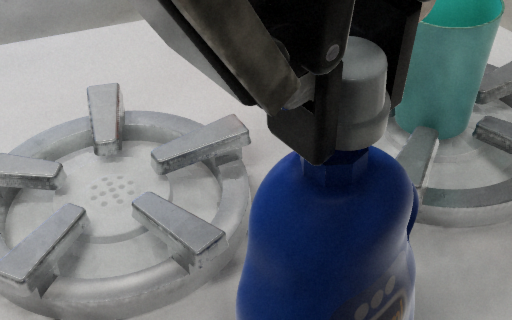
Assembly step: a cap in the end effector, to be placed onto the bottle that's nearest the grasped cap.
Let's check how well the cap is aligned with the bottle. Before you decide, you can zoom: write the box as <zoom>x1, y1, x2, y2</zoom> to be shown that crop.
<zoom>260, 20, 430, 190</zoom>
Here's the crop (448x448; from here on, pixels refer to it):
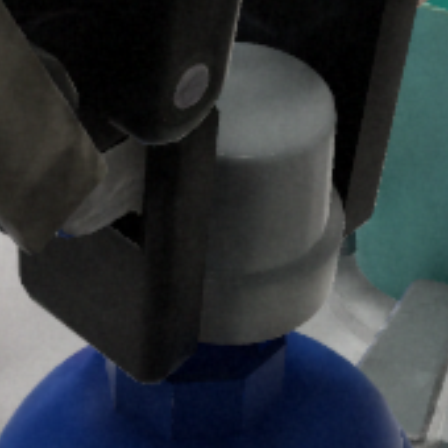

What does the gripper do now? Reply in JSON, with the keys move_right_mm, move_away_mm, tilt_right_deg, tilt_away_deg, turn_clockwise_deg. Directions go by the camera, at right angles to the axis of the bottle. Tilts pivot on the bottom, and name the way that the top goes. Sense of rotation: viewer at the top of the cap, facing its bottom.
{"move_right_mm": -2.2, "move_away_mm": -6.2, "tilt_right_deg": -3, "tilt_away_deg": 6, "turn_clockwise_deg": 0}

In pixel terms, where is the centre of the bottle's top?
x=195, y=326

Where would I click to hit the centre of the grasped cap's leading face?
x=219, y=264

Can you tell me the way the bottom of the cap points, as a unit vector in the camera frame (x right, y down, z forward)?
[-0.01, 0.68, 0.73]

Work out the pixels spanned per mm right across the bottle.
9.2

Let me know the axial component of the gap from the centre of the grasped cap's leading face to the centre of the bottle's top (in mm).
4 mm

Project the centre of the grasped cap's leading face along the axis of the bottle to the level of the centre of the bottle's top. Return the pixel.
x=217, y=292
